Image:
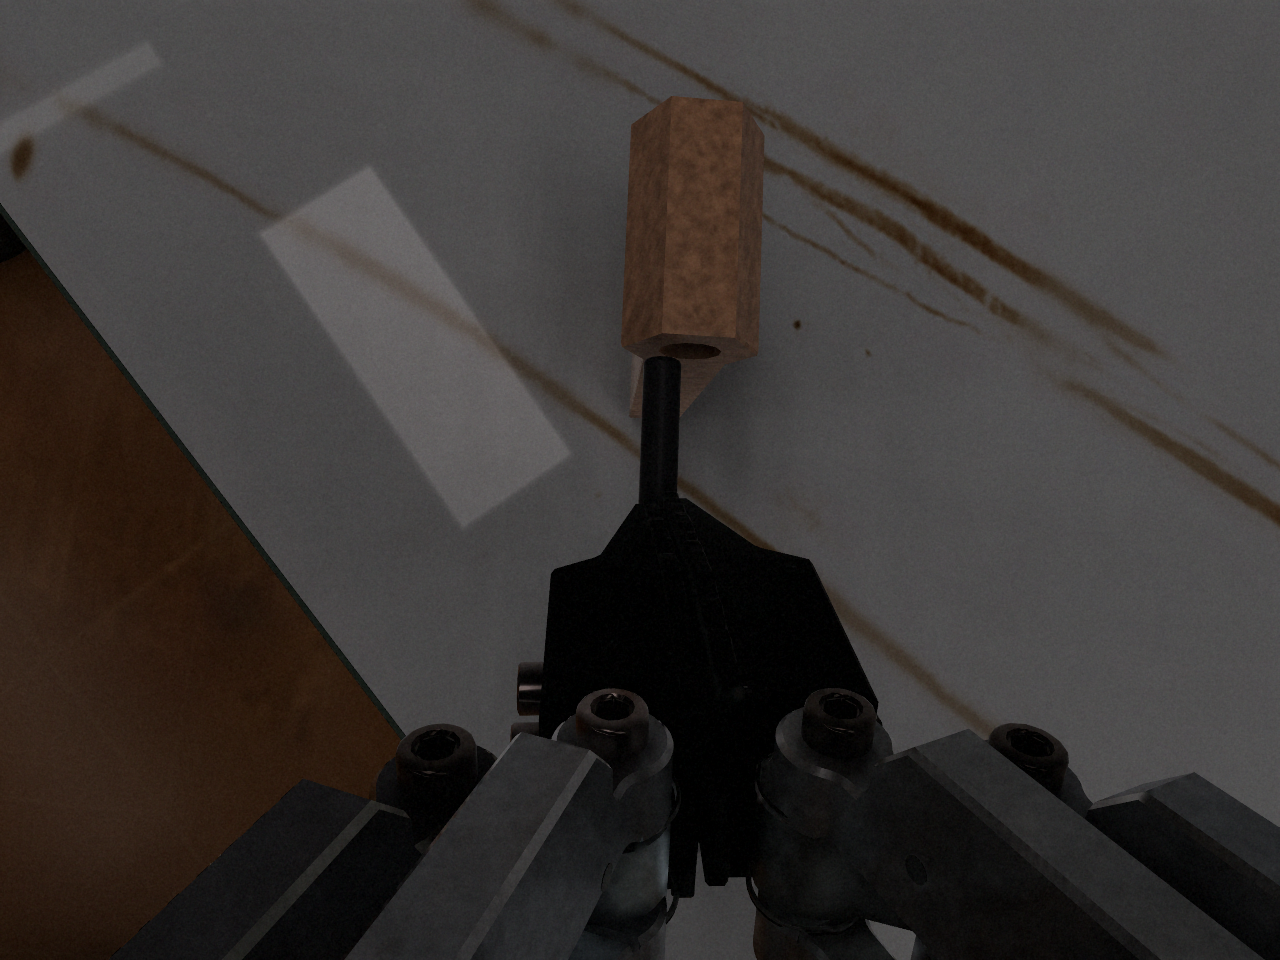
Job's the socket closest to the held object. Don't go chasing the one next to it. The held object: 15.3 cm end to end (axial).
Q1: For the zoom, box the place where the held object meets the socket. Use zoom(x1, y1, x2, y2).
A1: zoom(510, 240, 780, 510)
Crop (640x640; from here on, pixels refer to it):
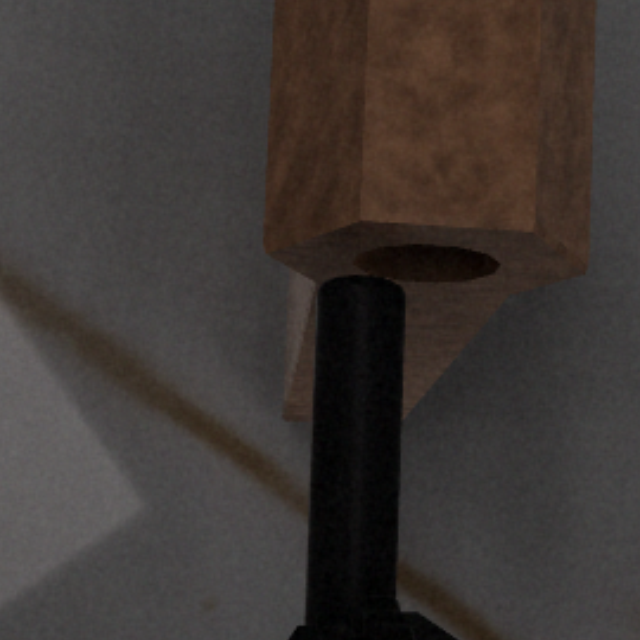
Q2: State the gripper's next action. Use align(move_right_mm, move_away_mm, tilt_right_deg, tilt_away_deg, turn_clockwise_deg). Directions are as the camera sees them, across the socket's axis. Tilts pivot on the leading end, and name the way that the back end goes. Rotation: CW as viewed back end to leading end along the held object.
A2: align(4.2, 3.1, 0, -1, 0)
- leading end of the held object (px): (361, 282)
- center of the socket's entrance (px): (426, 264)
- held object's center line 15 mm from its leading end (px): (353, 515)
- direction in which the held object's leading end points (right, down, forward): [0.04, -0.99, 0.10]
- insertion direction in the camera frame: [0.04, -0.99, 0.11]
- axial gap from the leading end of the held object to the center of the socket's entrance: 2.2 mm
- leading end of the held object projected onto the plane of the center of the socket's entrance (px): (362, 249)
